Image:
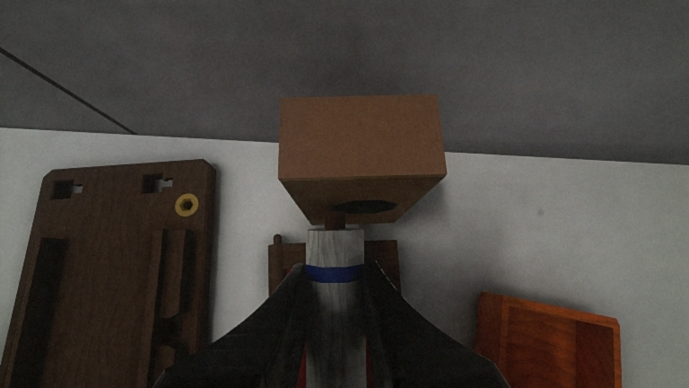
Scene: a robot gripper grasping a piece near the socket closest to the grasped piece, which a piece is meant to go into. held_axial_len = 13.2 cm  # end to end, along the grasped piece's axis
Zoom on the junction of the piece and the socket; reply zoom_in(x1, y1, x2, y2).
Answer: zoom_in(200, 78, 510, 388)
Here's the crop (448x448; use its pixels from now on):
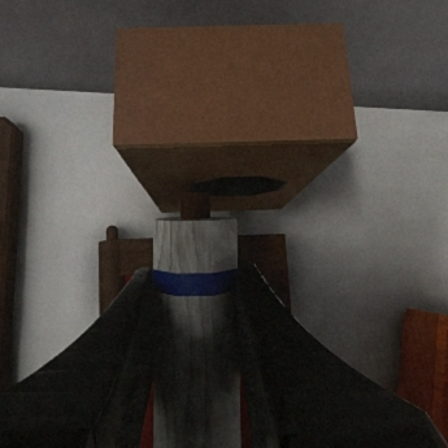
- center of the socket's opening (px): (238, 187)
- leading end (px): (195, 191)
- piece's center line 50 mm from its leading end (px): (196, 363)
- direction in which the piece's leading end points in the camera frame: [-0.01, -1.00, 0.08]
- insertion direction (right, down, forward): [-0.03, -0.97, 0.26]
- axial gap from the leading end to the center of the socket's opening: 1.5 mm
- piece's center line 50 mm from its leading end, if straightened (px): (199, 374)
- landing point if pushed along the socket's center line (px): (195, 186)
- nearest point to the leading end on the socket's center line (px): (238, 192)
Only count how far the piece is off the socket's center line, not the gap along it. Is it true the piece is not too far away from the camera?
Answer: Yes
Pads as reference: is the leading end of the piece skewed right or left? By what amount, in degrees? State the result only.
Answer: right, 1 degree
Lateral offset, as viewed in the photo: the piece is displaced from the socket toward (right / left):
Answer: Left
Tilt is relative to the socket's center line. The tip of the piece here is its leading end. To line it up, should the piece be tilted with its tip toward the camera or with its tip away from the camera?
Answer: Tilt it 10° with its tip away from the camera.
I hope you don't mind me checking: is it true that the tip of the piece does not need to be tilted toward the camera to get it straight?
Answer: Yes
